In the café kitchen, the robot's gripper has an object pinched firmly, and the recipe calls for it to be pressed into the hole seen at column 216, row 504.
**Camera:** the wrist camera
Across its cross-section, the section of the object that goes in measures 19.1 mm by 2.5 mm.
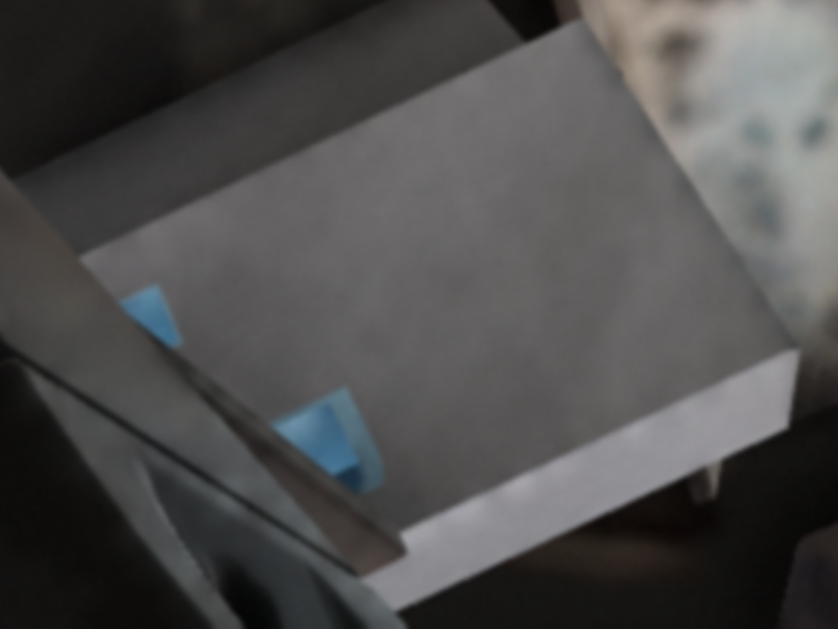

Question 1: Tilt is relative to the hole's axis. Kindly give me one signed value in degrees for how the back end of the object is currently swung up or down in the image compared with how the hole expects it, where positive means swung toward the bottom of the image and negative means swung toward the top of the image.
-5°

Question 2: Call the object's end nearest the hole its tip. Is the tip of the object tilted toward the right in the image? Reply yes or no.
yes

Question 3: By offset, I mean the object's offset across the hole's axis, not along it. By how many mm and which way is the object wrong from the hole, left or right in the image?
6.7 mm right

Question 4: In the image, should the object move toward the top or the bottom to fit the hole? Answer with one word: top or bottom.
top
